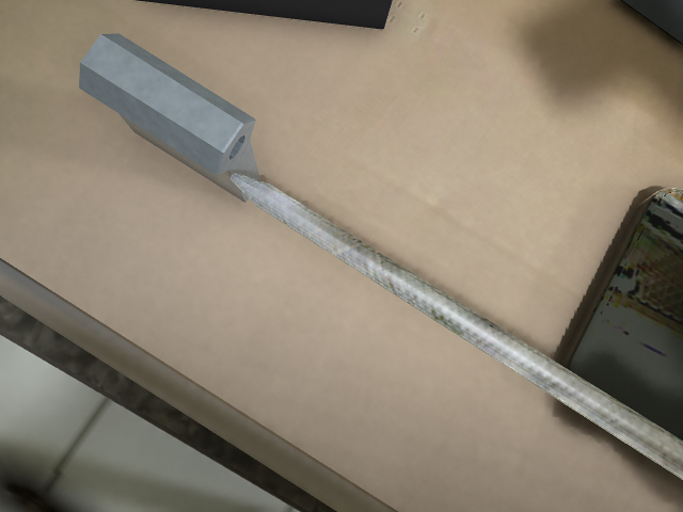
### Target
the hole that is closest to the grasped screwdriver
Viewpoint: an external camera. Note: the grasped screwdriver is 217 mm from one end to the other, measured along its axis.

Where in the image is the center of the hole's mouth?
[237, 147]

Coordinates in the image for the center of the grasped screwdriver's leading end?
[233, 176]

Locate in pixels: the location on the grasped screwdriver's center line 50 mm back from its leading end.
[420, 293]

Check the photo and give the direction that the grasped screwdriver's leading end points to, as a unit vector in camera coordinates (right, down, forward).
[-0.78, -0.50, 0.38]

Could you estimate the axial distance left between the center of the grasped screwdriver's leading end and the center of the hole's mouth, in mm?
3.0 mm

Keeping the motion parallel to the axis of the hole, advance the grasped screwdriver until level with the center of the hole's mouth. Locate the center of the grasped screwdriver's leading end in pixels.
[222, 169]

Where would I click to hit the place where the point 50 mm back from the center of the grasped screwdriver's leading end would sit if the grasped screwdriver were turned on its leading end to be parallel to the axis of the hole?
[427, 299]

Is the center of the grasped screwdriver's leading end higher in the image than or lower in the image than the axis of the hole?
Lower

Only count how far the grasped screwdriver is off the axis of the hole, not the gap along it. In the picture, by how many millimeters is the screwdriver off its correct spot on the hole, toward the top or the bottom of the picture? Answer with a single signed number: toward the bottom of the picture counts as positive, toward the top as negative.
+5.8 mm

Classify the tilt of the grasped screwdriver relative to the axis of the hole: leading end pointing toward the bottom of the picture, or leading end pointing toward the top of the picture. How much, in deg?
Down, 1°

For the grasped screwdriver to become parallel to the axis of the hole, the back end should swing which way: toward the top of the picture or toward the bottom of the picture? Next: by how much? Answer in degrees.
Down, 1°

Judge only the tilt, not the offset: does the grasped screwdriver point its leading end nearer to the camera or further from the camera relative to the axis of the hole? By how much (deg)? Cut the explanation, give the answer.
Further, 19°

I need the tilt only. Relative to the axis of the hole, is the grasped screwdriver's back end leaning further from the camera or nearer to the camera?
Nearer

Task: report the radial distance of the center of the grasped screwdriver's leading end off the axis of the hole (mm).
5.9 mm
